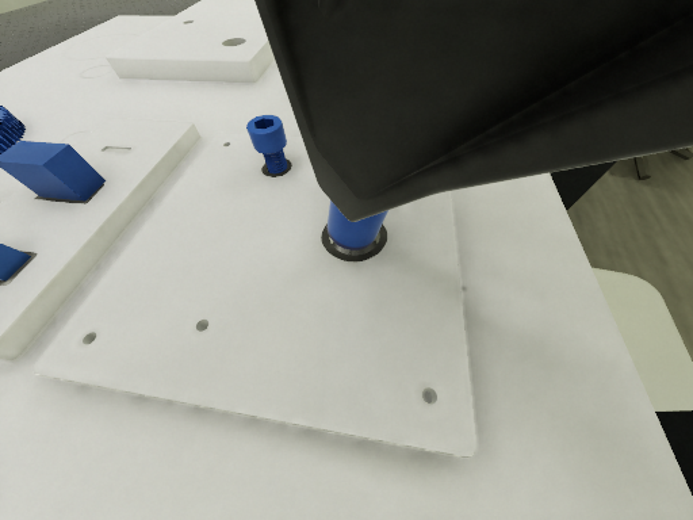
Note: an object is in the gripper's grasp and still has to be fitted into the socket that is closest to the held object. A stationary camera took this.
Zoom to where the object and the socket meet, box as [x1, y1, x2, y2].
[270, 160, 410, 300]
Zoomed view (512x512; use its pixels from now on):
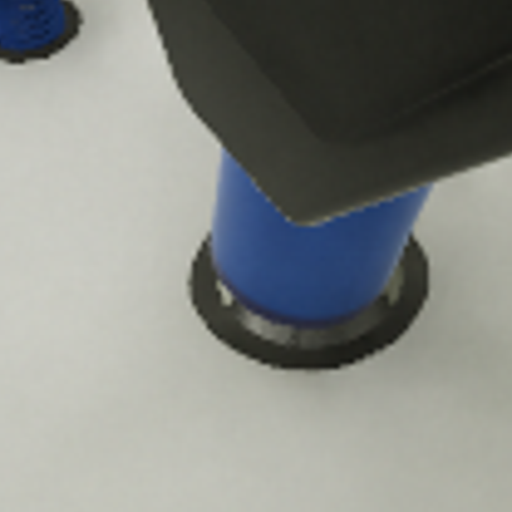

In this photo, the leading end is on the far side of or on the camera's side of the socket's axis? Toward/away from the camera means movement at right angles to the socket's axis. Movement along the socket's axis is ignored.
camera's side

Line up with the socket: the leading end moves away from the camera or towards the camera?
away

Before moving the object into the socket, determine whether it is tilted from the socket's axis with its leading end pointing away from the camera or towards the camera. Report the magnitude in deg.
away, 7 degrees

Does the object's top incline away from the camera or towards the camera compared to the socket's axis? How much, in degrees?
towards, 7 degrees

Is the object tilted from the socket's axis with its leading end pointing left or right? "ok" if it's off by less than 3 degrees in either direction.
left

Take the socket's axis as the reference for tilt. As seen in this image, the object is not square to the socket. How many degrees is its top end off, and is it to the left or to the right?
10 degrees, to the right
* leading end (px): (301, 250)
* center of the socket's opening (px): (310, 271)
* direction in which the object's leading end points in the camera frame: [-0.14, 0.43, 0.89]
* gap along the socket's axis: 4.7 mm
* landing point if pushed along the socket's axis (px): (301, 283)
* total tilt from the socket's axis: 12 degrees
